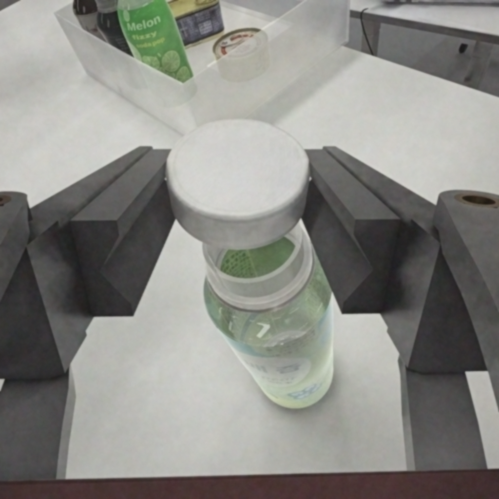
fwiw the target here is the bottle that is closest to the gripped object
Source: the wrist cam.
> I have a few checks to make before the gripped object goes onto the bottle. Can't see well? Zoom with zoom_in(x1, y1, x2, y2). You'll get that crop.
zoom_in(150, 60, 390, 300)
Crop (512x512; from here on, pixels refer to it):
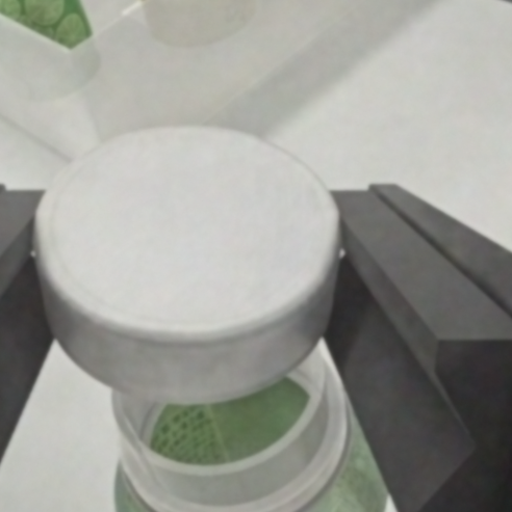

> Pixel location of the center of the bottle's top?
(215, 378)

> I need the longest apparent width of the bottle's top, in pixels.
218 px

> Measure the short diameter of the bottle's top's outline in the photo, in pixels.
176 px

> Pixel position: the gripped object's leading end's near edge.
(225, 401)

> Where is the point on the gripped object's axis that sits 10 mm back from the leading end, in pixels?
(188, 234)

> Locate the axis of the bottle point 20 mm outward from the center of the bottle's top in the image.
(188, 298)

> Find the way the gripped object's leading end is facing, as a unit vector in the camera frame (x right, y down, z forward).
[-0.01, 0.55, 0.83]

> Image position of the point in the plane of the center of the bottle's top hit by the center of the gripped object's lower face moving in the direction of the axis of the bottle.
(214, 363)

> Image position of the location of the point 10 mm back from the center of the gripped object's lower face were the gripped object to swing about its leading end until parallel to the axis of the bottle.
(172, 236)

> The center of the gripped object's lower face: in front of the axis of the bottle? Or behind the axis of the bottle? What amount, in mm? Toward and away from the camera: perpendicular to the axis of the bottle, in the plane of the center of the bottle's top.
behind, 2.9 mm

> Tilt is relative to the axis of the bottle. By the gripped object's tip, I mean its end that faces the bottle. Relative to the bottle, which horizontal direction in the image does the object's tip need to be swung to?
Right
